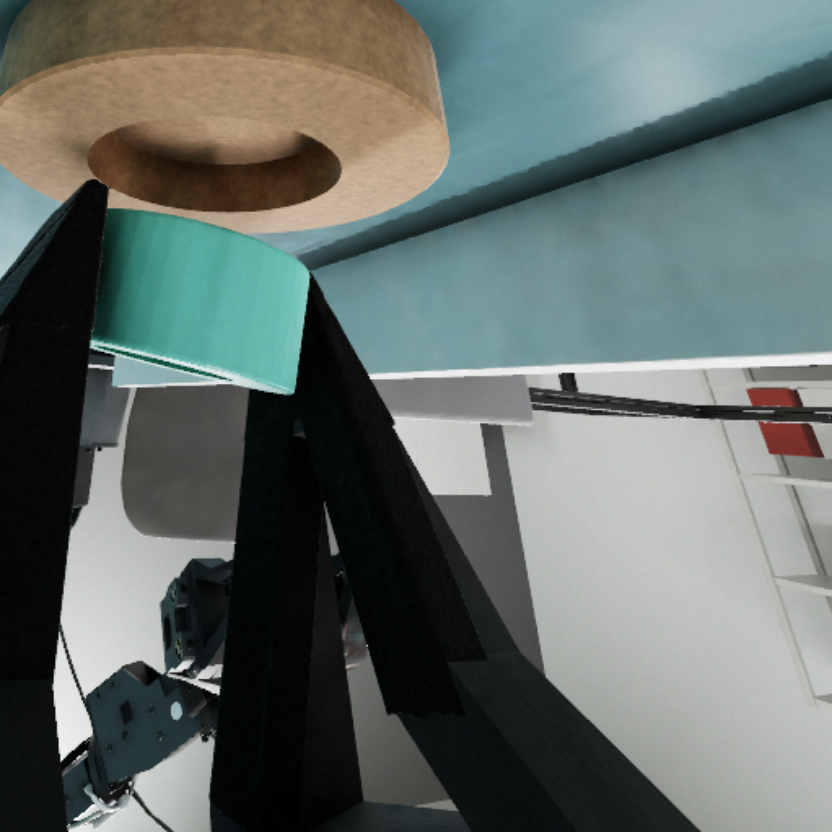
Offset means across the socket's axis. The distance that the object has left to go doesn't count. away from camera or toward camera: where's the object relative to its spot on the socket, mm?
away from camera, 4.1 mm

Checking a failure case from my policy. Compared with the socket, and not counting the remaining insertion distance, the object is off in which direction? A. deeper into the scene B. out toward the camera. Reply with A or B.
A

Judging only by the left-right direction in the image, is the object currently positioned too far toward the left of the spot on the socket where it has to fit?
Yes

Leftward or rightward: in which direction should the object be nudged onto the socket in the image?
Rightward

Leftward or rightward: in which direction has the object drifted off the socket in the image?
Leftward

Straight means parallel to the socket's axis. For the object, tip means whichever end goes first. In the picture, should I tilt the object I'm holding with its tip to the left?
Yes

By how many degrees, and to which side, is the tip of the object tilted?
10° to the right
